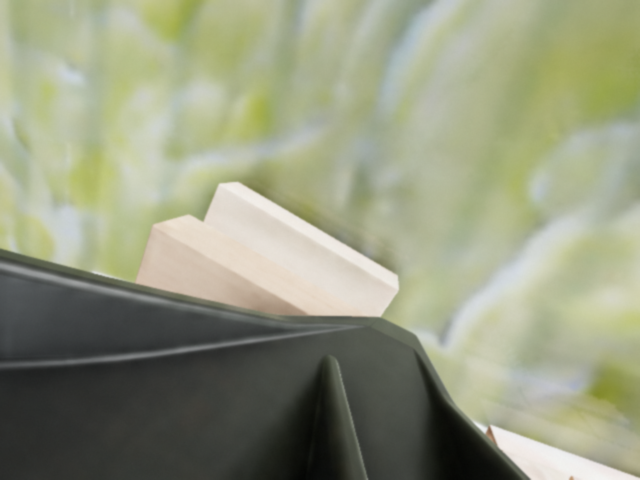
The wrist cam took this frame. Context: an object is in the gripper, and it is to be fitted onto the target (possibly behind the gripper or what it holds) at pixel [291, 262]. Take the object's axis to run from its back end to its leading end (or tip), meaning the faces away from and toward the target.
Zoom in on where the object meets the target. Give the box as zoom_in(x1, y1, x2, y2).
zoom_in(150, 60, 530, 440)
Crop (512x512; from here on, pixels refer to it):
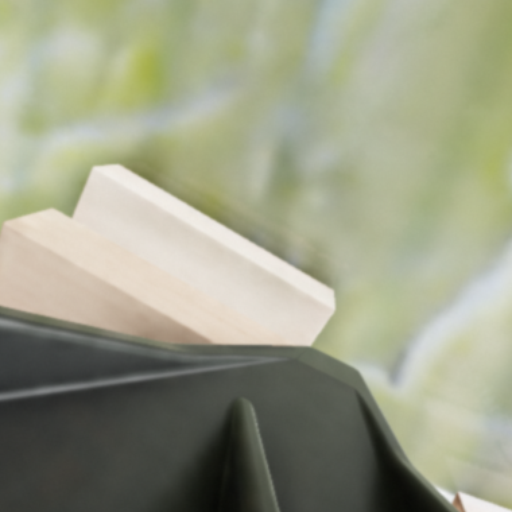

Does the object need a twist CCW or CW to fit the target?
It needs a 2° twist CW.

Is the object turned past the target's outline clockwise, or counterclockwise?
counterclockwise

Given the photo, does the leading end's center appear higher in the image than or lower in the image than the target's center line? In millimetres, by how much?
6.4 mm lower
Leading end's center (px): (181, 337)
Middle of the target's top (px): (191, 273)
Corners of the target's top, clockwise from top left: (92, 164), (337, 309), (288, 380), (60, 241)
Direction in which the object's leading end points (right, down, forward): [0.21, -0.25, 0.94]
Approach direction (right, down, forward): [0.22, -0.23, 0.95]
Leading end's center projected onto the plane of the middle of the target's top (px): (210, 297)
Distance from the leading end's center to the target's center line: 8.4 mm
